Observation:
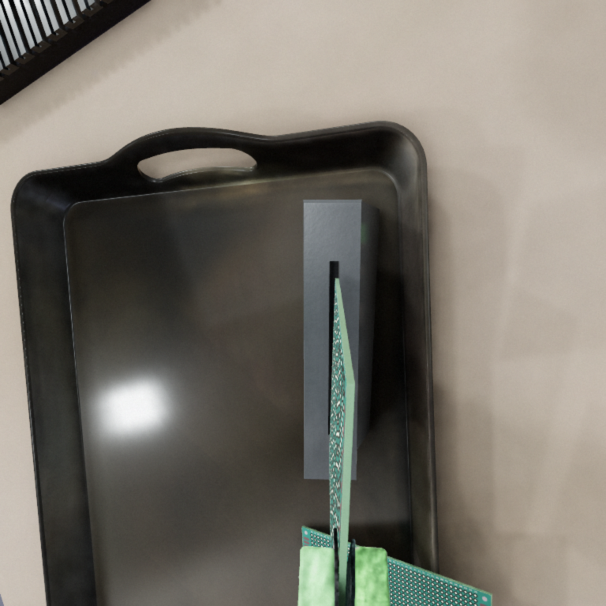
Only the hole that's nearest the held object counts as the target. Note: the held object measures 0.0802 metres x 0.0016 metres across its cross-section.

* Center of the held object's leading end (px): (333, 368)
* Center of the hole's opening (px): (333, 351)
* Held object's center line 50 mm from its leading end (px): (336, 418)
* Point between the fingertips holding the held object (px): (342, 562)
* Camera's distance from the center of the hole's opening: 23.4 cm
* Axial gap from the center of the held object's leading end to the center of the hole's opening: 11.7 mm
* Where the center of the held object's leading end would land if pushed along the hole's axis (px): (333, 360)
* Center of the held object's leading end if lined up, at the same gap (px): (333, 358)
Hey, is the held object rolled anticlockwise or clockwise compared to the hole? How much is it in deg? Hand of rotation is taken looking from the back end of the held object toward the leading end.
Clockwise, 1°
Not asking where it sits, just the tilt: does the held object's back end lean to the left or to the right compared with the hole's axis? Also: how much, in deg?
0°
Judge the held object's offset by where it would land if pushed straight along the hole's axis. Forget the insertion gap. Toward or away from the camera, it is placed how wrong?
Too far away from the camera
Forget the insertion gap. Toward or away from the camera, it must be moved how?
Toward the camera
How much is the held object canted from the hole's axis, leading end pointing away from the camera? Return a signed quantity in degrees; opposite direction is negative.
-1
